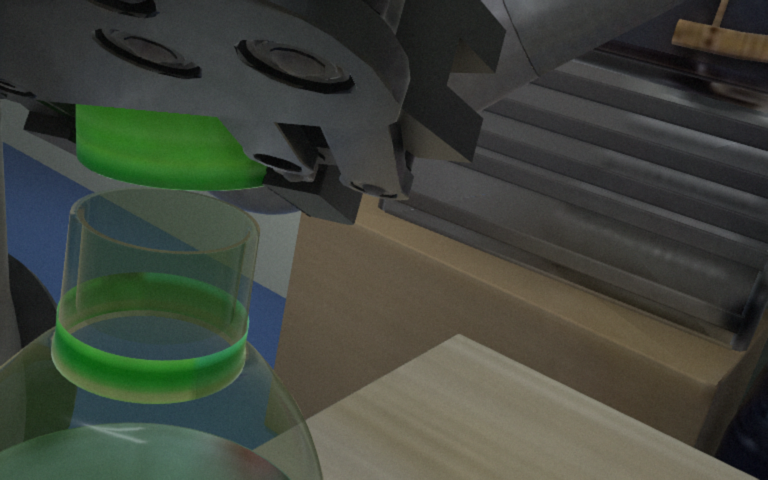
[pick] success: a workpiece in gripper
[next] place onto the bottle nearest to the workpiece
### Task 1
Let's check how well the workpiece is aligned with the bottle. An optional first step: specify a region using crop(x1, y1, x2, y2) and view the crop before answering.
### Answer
crop(20, 0, 450, 430)
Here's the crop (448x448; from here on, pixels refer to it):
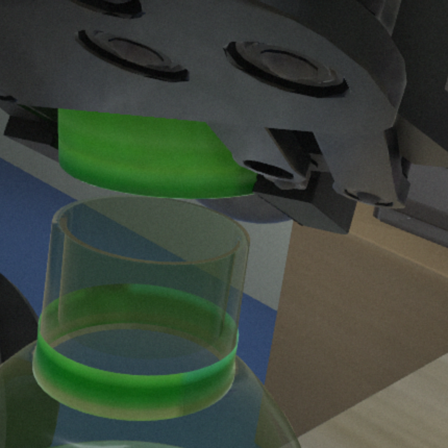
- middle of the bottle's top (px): (154, 227)
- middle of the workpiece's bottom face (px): (180, 164)
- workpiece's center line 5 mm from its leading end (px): (181, 127)
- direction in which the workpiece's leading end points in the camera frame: [-0.11, 0.93, 0.35]
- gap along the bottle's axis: 7.6 mm
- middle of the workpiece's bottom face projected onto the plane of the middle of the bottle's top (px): (174, 217)
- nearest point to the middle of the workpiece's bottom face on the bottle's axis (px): (160, 172)
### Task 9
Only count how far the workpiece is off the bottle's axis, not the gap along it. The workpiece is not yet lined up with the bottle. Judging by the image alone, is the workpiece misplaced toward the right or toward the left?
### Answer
Toward the right
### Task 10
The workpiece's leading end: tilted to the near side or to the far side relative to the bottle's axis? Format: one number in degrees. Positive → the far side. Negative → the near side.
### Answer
-1
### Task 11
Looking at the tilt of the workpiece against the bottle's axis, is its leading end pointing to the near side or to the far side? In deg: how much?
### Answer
1° to the near side
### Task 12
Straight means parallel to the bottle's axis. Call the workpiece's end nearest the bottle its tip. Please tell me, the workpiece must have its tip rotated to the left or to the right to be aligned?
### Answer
To the left.
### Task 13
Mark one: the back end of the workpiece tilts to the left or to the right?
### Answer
left
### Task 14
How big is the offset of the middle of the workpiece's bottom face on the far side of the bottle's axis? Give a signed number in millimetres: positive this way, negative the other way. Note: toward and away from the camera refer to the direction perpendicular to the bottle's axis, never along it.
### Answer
4.5
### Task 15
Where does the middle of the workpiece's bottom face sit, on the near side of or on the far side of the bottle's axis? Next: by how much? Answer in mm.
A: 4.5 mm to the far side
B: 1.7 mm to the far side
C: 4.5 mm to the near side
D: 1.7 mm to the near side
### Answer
A
